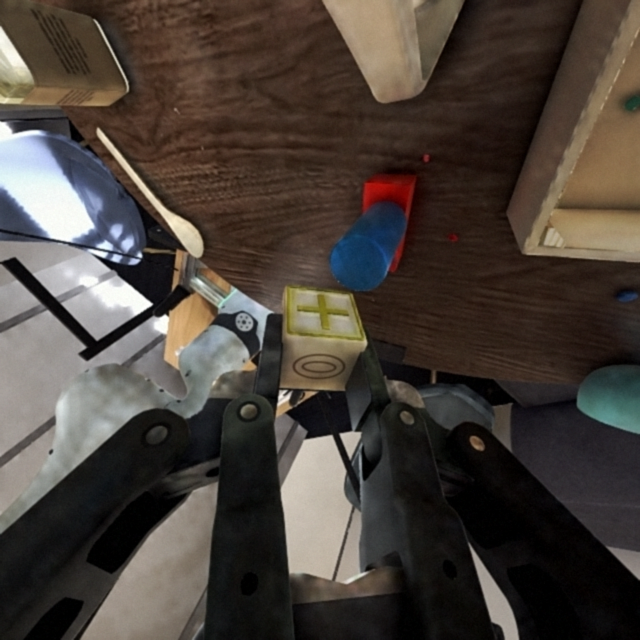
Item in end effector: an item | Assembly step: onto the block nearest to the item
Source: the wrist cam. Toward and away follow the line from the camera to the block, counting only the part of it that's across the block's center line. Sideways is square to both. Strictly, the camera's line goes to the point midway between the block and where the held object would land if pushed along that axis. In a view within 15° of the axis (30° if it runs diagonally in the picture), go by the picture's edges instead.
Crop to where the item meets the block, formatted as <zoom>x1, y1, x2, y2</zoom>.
<zoom>270, 190, 480, 400</zoom>
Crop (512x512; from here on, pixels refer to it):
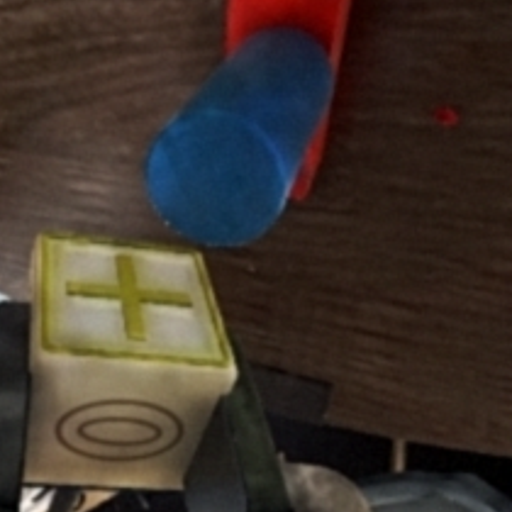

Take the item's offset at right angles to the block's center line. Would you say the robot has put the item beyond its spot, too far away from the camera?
Yes

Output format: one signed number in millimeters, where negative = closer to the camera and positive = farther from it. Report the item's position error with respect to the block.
16.2

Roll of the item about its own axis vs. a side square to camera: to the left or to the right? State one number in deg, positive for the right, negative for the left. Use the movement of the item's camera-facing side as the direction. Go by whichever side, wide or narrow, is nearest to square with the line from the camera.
14

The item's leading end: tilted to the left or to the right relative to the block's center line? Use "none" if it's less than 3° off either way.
left

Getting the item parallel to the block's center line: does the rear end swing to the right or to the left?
left

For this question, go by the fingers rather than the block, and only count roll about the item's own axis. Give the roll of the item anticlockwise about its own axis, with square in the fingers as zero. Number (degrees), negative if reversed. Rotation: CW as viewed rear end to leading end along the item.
0

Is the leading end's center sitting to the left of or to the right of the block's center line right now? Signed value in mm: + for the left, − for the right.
4.1

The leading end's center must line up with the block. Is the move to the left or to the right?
right

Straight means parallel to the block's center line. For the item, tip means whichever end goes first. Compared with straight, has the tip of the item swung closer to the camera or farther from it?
farther
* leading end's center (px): (105, 304)
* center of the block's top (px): (211, 185)
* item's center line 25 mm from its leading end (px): (112, 405)
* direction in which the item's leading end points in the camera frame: [-0.07, -0.65, 0.76]
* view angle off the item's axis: 39°
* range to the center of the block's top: 12.7 cm
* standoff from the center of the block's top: 28.6 mm
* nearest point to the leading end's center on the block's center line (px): (161, 262)
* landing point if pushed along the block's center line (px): (158, 228)
